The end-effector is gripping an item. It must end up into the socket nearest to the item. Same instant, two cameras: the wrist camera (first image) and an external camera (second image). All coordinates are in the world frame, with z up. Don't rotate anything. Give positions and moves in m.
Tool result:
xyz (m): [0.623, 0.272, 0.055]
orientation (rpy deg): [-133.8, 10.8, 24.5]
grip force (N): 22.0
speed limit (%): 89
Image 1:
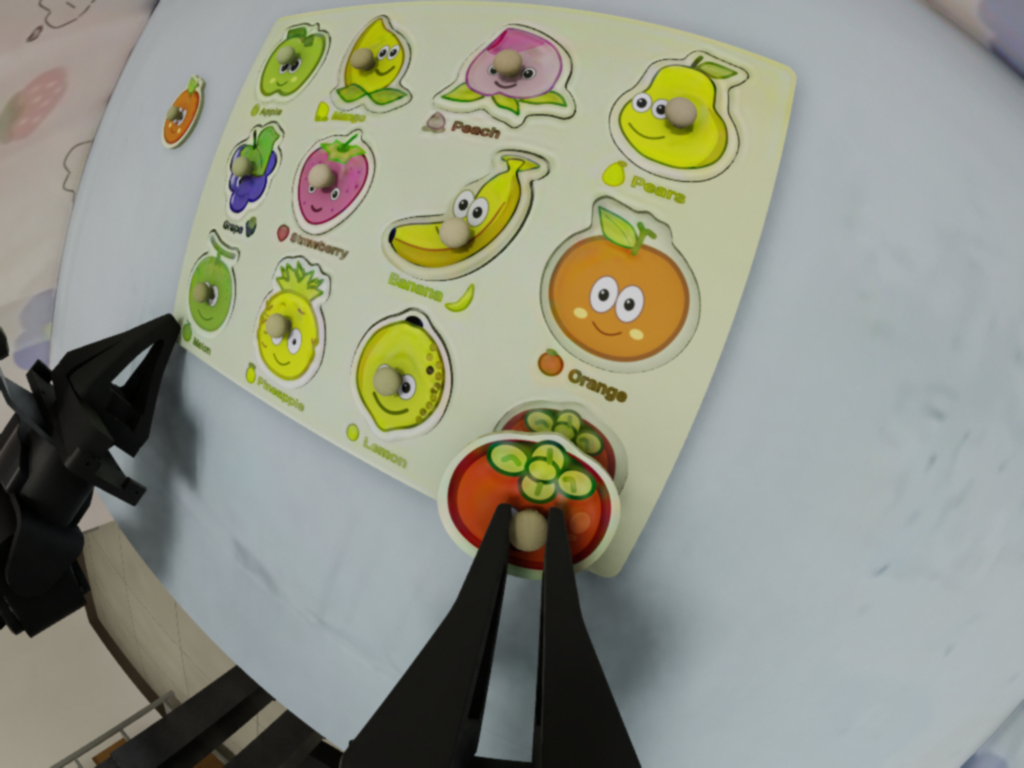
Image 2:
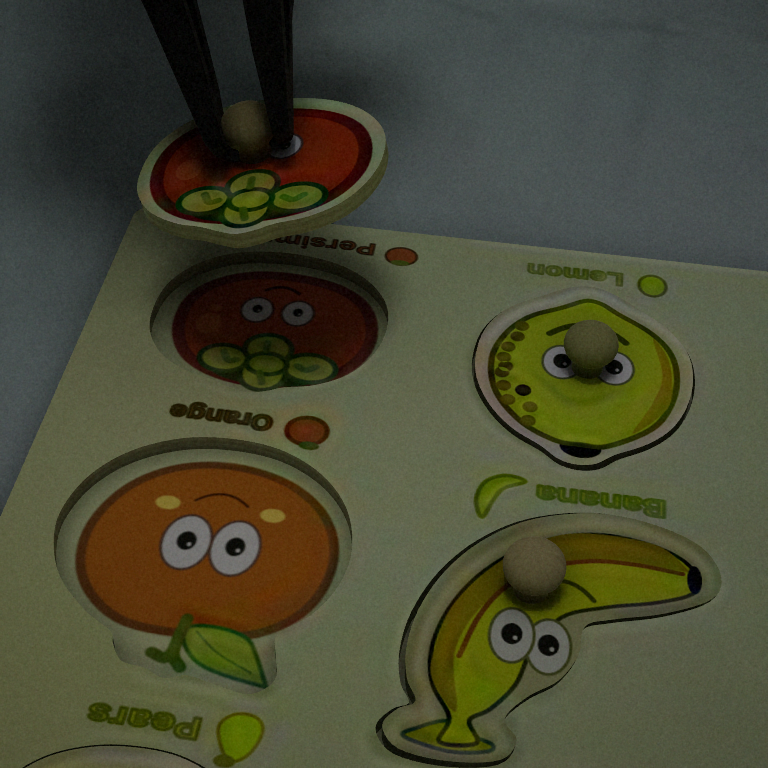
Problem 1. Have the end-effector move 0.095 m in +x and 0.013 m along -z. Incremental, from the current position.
[0.095, 0.000, -0.013]
